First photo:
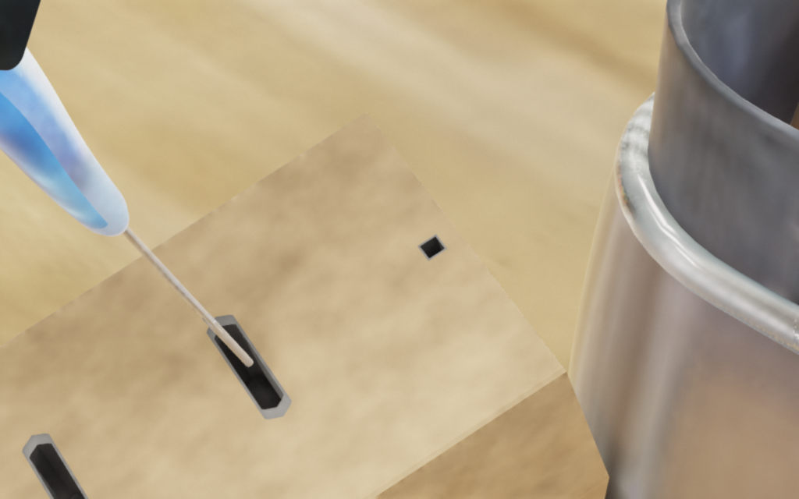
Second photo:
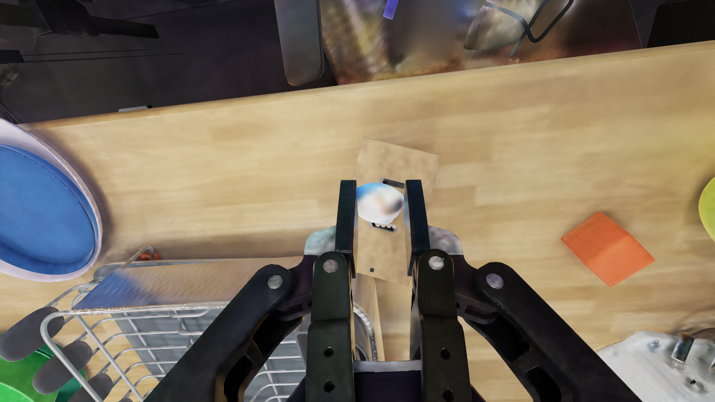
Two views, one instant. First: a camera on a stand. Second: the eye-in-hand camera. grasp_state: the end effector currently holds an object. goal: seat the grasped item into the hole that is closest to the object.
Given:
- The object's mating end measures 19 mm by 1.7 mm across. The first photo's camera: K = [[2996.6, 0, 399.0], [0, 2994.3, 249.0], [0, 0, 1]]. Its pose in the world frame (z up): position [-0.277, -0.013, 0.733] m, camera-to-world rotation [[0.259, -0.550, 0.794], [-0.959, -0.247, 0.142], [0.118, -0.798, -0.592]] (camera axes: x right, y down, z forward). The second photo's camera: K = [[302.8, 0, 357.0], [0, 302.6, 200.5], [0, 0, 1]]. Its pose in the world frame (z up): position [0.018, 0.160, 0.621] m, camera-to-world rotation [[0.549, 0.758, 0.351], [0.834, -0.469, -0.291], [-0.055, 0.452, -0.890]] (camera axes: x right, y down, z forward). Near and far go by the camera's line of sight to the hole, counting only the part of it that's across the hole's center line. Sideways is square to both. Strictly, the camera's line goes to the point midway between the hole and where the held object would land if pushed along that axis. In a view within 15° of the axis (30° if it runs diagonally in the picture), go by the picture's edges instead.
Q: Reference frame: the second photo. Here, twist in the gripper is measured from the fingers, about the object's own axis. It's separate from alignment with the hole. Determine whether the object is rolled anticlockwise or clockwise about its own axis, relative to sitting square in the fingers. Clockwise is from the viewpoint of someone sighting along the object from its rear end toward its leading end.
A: clockwise
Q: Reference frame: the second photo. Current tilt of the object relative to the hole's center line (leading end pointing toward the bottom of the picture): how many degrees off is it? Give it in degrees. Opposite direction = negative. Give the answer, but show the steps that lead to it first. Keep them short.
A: Leading end at [386, 226]
50 mm back along its center line: [384, 220]
If it were straight, that would be at [387, 229]
The difference has a component of 9.6 px toward the top of the picture
At about 1.38 px/mm, that's 9.6 / 1.38 = 7.0 mm
Its rear end leans asin(7.0 / 50) = 8° that way, so its leading end points toward the bottom of the picture
=> 8
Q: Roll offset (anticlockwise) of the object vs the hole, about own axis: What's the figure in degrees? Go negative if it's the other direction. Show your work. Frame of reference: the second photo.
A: Across its leading end, its midline runs from [376, 225] to [395, 227]
Matched to the hole, that would run from [376, 224] to [395, 229]
So it's rolled about 8° anticlockwise
=> 8
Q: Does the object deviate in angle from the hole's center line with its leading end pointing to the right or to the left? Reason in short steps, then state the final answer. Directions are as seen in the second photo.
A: Leading end at [386, 226]
50 mm back along its center line: [384, 220]
If it were straight, that would be at [387, 229]
The difference has a component of 3.5 px to the left
At about 1.38 px/mm, that's 3.5 / 1.38 = 2.5 mm
Its rear end leans asin(2.5 / 50) = 3° that way, so its leading end points to the right
=> right
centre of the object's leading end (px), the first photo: [224, 336]
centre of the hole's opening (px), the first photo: [248, 366]
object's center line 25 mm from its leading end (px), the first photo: [174, 283]
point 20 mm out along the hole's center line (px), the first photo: [216, 311]
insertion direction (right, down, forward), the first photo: [0.25, 0.53, 0.81]
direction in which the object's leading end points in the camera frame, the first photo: [0.30, 0.40, 0.87]
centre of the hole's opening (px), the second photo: [382, 226]
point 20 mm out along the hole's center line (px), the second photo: [383, 227]
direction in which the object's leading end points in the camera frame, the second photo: [0.12, 0.18, 0.98]
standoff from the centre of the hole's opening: 8.7 mm
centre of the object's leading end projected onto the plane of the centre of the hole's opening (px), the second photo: [385, 226]
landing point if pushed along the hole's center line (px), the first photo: [238, 359]
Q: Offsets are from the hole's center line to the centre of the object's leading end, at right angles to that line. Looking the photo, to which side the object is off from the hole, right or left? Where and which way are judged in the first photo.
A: Left
